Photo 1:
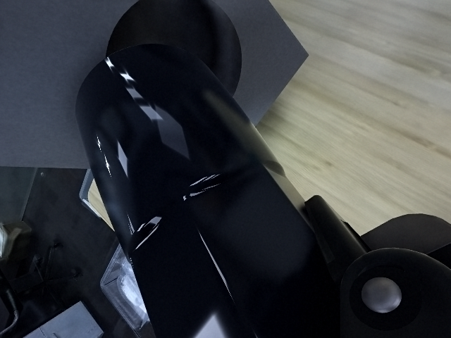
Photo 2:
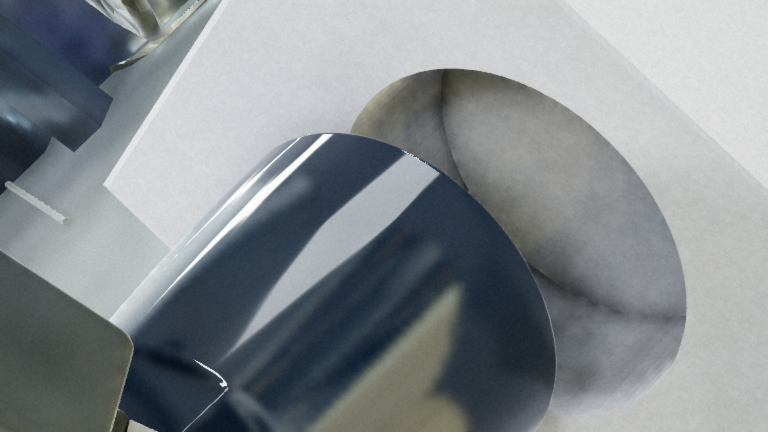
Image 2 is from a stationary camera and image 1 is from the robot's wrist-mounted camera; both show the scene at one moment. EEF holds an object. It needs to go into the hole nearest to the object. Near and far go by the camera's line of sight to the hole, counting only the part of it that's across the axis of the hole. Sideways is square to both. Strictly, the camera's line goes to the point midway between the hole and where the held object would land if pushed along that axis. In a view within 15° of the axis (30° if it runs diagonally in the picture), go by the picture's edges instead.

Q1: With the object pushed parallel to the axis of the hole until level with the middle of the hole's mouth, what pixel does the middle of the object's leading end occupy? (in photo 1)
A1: (155,109)
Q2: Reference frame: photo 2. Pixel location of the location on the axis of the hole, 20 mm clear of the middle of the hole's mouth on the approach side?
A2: (454,299)
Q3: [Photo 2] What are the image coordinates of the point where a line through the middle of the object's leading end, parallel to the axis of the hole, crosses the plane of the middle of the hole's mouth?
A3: (424,269)
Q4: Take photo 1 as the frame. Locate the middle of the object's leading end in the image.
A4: (161,120)
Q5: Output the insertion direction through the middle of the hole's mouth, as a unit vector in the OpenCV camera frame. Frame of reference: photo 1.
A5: [-0.50, -0.71, 0.50]
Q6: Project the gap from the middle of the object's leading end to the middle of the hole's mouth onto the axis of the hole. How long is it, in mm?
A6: 11.8 mm
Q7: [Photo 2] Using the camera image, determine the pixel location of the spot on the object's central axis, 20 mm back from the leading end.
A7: (336,352)
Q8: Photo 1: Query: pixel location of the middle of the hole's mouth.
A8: (184,81)
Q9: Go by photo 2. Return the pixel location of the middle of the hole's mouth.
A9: (508,246)
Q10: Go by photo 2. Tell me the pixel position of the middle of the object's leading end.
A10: (392,299)
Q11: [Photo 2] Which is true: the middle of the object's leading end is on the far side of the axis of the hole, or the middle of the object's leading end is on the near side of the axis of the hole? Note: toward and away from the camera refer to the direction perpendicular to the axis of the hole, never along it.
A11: far side
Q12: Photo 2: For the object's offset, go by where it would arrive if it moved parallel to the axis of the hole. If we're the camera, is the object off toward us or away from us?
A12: away from us
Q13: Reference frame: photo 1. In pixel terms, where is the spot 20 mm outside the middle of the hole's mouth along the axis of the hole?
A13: (199,99)
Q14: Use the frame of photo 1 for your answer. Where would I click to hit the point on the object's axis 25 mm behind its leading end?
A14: (177,149)
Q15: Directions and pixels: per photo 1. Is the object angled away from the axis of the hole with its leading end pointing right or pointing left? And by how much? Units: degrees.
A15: 0°
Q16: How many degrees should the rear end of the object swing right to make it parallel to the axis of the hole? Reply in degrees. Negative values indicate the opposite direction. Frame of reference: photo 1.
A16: 0
